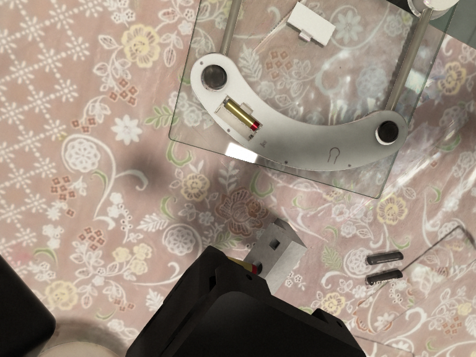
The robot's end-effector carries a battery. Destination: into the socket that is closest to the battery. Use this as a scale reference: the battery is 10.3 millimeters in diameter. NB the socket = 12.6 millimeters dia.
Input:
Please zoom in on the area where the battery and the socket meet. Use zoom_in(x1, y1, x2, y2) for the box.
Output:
zoom_in(200, 240, 300, 340)
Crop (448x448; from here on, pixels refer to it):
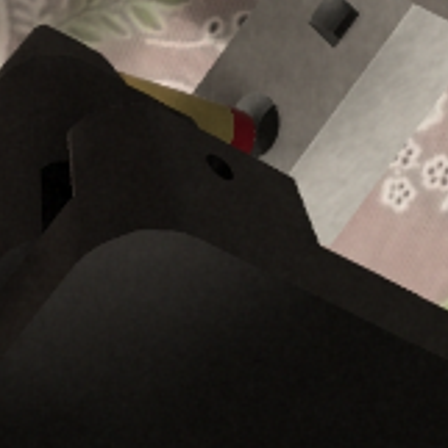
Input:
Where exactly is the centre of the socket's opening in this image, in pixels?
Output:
(254, 124)
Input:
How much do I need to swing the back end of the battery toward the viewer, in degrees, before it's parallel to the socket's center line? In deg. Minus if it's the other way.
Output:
8
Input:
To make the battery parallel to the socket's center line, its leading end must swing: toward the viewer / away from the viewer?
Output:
away
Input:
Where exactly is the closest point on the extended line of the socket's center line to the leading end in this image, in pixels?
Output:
(246, 122)
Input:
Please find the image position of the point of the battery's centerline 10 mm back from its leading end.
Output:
(208, 128)
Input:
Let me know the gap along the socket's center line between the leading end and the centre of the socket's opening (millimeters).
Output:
2.7
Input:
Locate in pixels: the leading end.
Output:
(243, 138)
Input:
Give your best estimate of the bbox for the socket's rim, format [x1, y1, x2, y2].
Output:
[229, 92, 279, 157]
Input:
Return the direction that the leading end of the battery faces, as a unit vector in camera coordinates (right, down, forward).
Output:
[0.73, 0.43, 0.53]
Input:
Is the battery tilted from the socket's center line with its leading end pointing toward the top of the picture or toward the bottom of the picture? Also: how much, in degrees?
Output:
1° down
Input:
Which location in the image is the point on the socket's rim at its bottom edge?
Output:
(247, 157)
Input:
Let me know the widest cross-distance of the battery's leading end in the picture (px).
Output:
50
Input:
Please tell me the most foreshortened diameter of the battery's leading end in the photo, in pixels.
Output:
33
